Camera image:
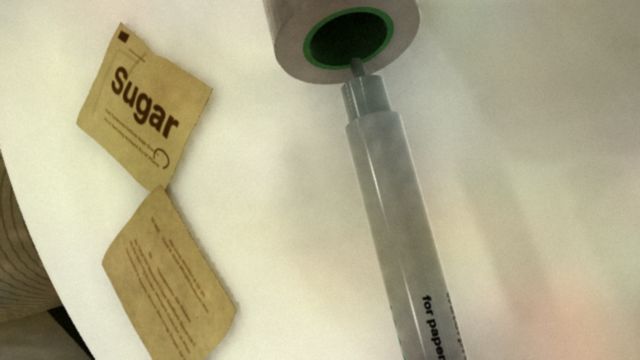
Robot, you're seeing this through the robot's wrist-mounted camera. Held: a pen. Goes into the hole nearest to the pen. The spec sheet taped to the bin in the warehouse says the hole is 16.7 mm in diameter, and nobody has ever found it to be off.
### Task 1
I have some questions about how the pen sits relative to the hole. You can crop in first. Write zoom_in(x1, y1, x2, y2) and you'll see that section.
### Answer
zoom_in(180, 0, 510, 330)
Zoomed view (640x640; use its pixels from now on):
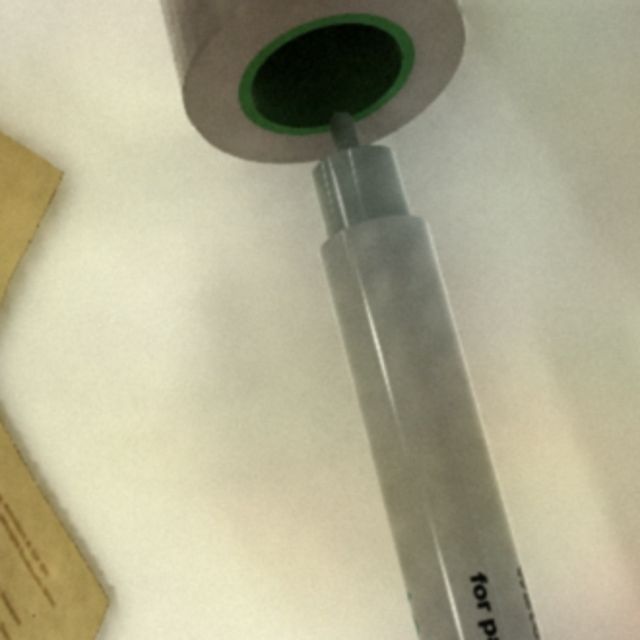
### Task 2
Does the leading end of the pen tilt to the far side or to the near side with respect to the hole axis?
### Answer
near side
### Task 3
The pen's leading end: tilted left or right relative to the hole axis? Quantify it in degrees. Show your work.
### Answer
Leading end at (338, 113)
50 mm back along its center line: (460, 568)
If it were straight, that would be at (478, 558)
The difference has a component of 20.7 px left
At about 10.85 px/mm, that's 20.7 / 10.85 = 1.9 mm
Its back end leans asin(1.9 / 50) = 2° that way, so its leading end points right
Final answer: right, 2 deg
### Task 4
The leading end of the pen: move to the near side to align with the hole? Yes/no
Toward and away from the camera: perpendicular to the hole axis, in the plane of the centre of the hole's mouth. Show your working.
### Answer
Leading end at (338, 113), hole at (326, 79)
Gap along the axis ≈ 2.1 mm
Pushed straight in, it lands at (334, 97)
Its miss has a component of 20.1 px to the far side
Scale that way ≈ 5.52 px/mm
Offset = 20.1 / 5.52 = 3.6 mm
Final answer: yes
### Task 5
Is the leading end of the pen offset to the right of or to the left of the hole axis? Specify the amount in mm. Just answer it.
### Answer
right, 0.1 mm
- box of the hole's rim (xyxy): [250, 23, 402, 127]
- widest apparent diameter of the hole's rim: 157 px
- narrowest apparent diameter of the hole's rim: 95 px
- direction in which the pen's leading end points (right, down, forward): [-0.21, -0.94, 0.28]
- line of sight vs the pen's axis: 62 deg
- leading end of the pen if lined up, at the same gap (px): (331, 94)
